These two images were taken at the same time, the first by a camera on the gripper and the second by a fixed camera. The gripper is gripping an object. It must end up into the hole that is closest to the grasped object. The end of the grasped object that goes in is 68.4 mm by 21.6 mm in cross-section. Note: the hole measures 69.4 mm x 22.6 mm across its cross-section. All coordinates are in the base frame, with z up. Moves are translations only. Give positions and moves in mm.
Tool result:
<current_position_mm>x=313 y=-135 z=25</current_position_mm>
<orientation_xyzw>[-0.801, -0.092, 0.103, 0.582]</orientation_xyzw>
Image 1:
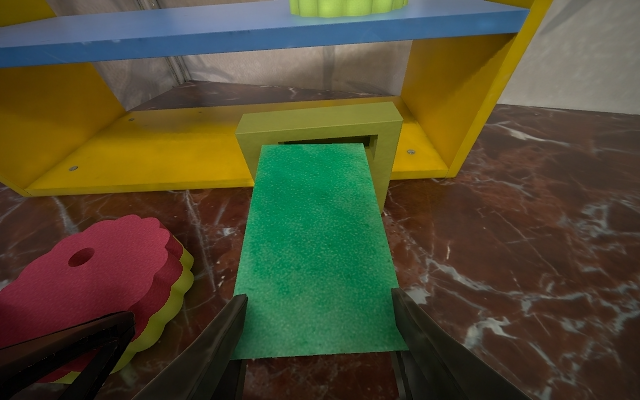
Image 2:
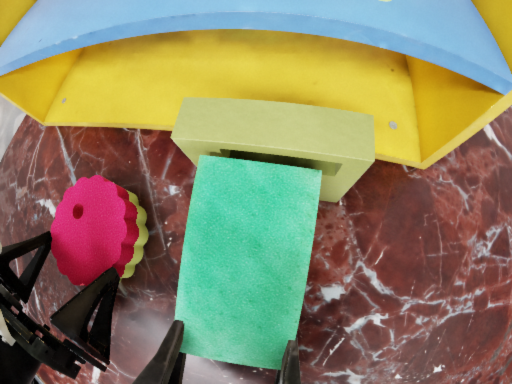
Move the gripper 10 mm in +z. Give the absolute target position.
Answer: x=313 y=-135 z=35
